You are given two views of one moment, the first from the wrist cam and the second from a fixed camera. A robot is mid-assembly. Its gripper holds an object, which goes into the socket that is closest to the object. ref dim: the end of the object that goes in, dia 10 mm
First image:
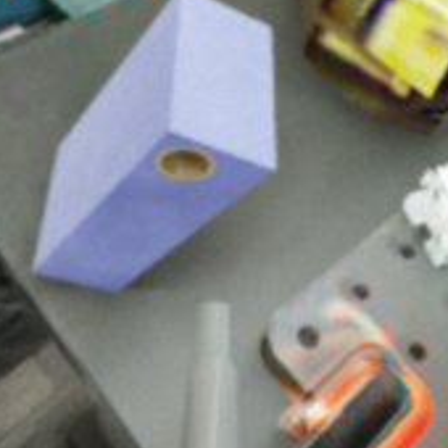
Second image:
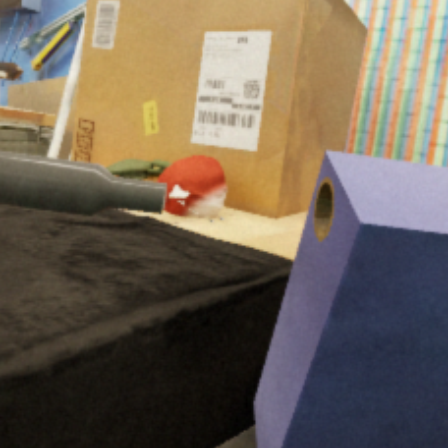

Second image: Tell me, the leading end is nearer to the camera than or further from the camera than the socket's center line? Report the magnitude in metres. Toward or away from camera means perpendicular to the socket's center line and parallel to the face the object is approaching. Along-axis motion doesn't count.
0.008 m nearer
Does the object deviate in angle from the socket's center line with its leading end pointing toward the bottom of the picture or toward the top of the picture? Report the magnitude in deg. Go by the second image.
0°
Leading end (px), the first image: [214, 307]
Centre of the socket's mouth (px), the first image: [185, 164]
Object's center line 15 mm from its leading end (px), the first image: [211, 382]
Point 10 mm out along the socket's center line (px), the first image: [182, 201]
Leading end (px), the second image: [164, 198]
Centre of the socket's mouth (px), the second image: [323, 208]
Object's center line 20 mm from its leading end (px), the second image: [59, 185]
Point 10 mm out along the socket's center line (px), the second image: [278, 203]
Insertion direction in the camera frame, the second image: [0.99, 0.14, 0.08]
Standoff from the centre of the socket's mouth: 0.034 m
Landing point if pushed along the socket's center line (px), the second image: [334, 220]
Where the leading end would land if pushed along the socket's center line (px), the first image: [218, 170]
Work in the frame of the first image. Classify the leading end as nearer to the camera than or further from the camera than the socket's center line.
Further
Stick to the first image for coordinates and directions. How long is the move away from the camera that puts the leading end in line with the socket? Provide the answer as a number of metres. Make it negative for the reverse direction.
-0.002
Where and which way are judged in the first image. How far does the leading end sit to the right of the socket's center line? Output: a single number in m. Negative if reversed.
+0.008
